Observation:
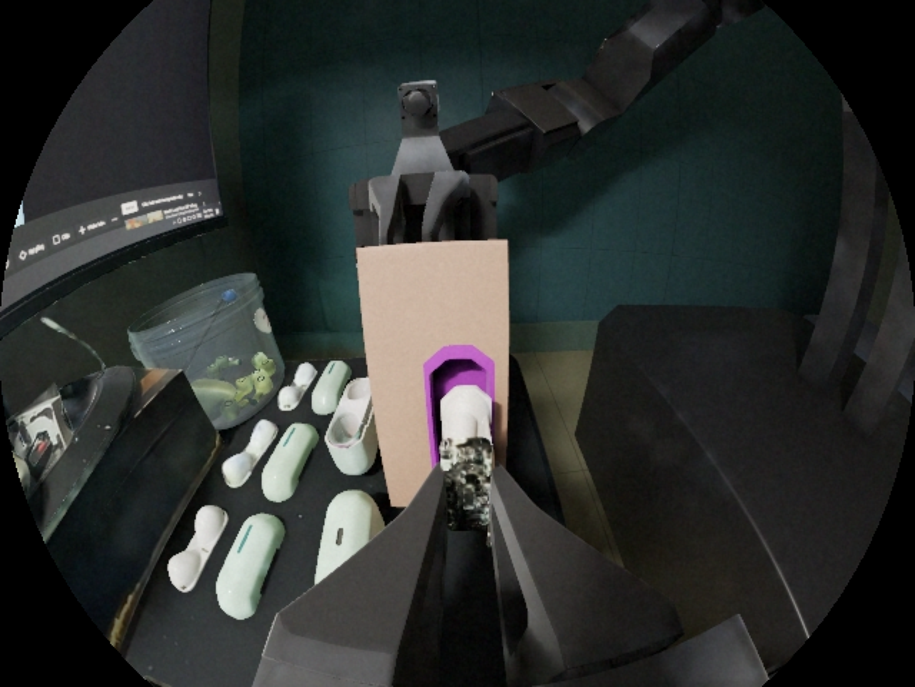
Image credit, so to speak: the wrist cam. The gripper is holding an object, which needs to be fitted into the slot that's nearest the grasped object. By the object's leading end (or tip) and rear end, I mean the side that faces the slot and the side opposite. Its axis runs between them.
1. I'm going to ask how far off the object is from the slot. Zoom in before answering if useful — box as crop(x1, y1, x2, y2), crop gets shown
crop(360, 290, 650, 580)
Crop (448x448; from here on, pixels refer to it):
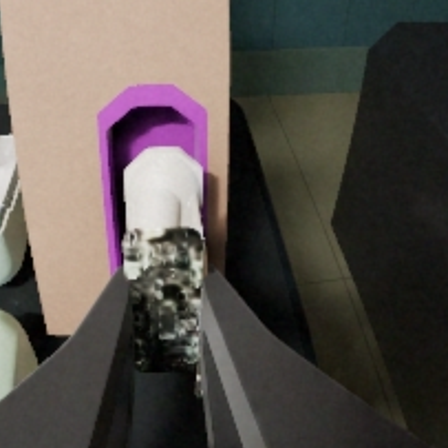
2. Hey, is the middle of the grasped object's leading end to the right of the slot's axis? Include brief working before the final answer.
Leading end at (164,246), slot at (156,218)
Gap along the axis ≈ 8.5 mm
Pushed straight in, it lands at (163,228)
Its miss has a component of 7.0 px to the right
Scale that way ≈ 3.87 px/mm
Offset = 7.0 / 3.87 = 1.8 mm
=> Yes
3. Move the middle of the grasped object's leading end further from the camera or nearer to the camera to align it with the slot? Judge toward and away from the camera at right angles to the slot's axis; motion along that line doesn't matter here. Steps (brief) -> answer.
Leading end at (164,246), slot at (156,218)
Gap along the axis ≈ 8.5 mm
Pushed straight in, it lands at (163,228)
Its miss has a component of 10.7 px further from the camera
Scale that way ≈ 3.27 px/mm
Offset = 10.7 / 3.27 = 3.3 mm
=> Nearer
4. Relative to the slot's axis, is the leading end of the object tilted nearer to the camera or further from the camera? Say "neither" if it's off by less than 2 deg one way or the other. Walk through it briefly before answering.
If it were straight, the object would be seen about 34° from end-on
It's seen about 39° from end-on
Its rear end leans 39 - 34 = 5° further from the camera, so its leading end points nearer to the camera
=> Nearer
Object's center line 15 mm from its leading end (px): (166,288)
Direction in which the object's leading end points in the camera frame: [0.00, -0.34, 0.94]
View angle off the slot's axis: 31 deg
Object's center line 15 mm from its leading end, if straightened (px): (166,284)
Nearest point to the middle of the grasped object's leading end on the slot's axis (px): (156,236)
